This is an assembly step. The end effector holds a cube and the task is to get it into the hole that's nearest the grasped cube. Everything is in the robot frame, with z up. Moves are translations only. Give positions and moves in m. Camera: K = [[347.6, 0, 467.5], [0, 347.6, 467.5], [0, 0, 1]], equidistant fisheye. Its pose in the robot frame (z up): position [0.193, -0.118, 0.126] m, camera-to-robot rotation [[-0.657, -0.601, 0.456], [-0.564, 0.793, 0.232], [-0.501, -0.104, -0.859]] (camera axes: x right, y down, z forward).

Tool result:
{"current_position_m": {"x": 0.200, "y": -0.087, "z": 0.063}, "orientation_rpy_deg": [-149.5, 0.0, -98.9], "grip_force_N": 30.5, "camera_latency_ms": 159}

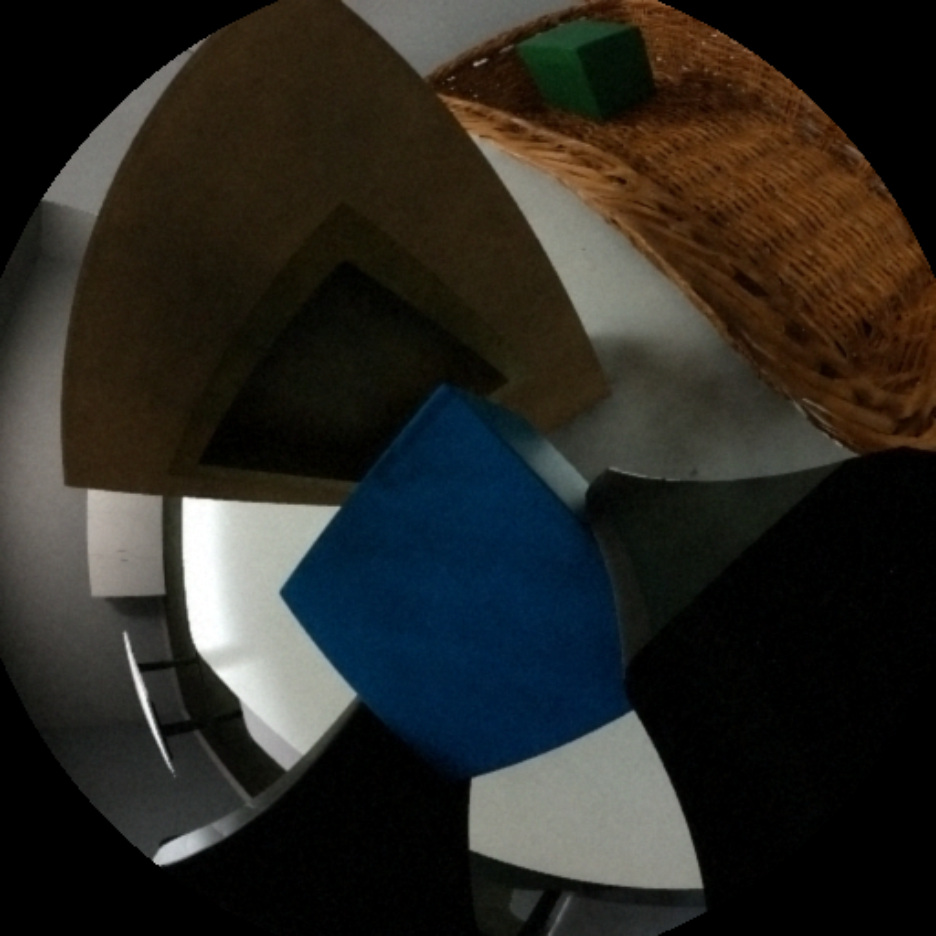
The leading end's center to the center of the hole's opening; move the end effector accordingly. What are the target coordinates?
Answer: {"x": 0.218, "y": -0.093, "z": 0.071}
